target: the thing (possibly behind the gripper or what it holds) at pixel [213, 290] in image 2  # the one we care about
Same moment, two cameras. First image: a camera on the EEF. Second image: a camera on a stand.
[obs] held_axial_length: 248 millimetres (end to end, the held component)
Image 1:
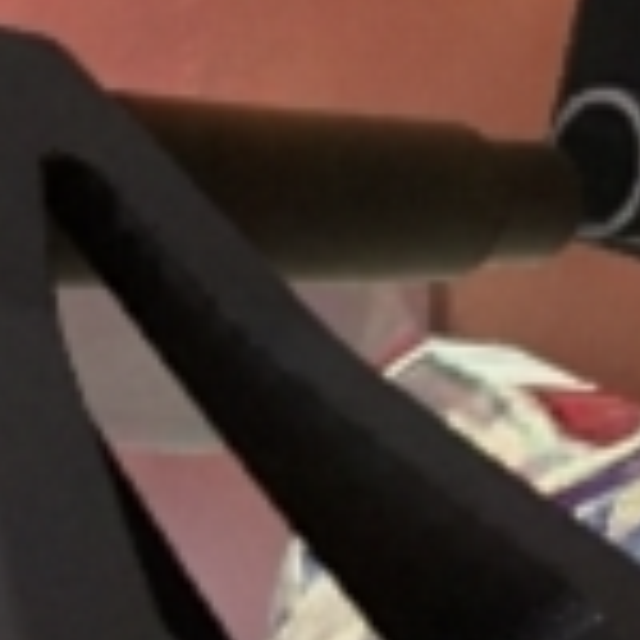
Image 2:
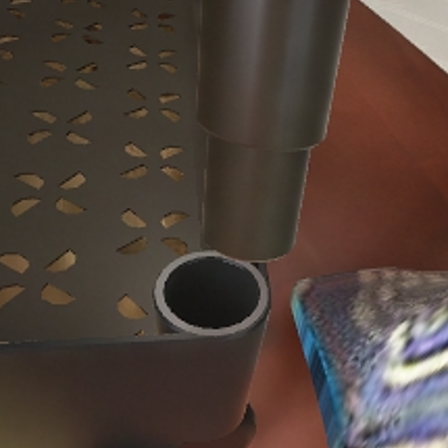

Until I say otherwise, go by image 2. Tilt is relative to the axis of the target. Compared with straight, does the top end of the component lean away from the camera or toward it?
away

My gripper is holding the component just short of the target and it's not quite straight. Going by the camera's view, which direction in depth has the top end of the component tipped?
Away from the camera

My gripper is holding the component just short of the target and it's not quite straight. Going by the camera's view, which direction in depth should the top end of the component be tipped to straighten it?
Toward the camera

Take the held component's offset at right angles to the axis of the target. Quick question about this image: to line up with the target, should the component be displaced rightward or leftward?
It should be displaced leftward.

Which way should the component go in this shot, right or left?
It should go left.

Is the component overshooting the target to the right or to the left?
right

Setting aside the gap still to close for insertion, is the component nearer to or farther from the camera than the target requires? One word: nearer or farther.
farther
